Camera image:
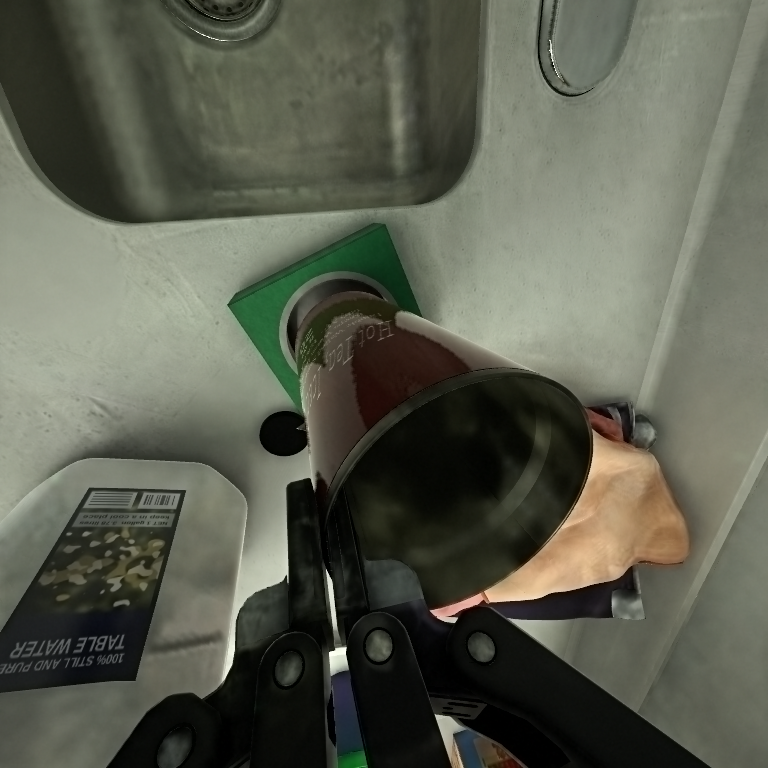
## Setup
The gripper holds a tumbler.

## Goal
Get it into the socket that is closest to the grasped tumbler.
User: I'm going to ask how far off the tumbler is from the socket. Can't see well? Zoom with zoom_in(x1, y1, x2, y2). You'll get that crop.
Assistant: zoom_in(180, 120, 560, 500)
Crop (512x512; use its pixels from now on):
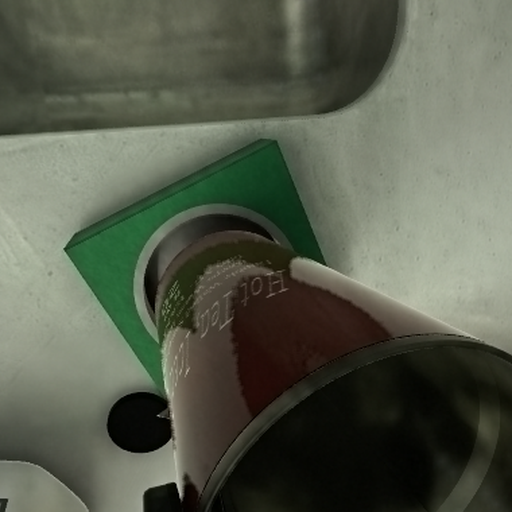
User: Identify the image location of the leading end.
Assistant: x=230, y=305
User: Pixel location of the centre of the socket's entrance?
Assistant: x=220, y=290
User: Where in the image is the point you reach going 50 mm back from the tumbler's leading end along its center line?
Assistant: x=263, y=349
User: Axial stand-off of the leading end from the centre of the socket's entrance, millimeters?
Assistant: 15.3 mm
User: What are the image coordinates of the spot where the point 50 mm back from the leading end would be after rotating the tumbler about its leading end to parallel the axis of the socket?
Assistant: x=250, y=348
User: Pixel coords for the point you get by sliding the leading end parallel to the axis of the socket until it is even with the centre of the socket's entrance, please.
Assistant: x=226, y=295
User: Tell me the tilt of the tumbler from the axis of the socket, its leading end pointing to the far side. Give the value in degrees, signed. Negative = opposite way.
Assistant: -3
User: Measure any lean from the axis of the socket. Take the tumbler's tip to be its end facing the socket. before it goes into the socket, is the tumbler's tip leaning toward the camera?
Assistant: yes
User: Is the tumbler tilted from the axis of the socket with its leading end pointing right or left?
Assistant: left
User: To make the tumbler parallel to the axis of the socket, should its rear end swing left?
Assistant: yes
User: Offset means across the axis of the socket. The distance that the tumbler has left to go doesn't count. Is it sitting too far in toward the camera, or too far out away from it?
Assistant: Too far out away from it
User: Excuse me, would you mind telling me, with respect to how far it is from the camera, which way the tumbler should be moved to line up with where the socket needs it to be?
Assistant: Nearer the camera
